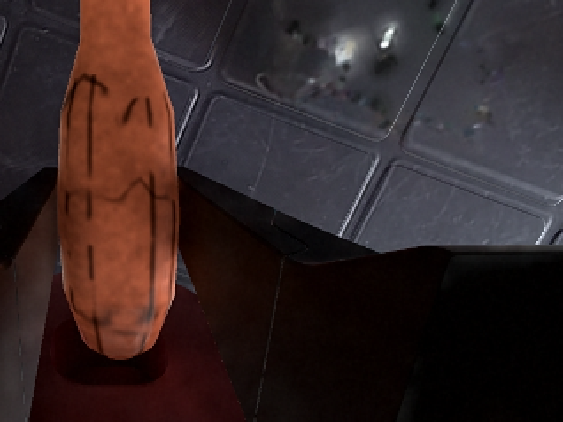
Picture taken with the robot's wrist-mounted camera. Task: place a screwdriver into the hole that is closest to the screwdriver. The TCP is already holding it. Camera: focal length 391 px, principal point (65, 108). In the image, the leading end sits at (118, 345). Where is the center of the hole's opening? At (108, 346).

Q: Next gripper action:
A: Swing the screwdriver's rear end 3 degrees closer to the camera, pivoting on its leading end. Move the screwdriver 2.8 mm left. Then push it straight in.
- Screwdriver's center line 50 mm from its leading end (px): (116, 167)
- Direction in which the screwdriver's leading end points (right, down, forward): [0.02, 0.99, 0.11]
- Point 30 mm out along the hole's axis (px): (107, 245)
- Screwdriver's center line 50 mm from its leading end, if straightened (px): (117, 170)
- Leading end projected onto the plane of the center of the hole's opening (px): (118, 348)
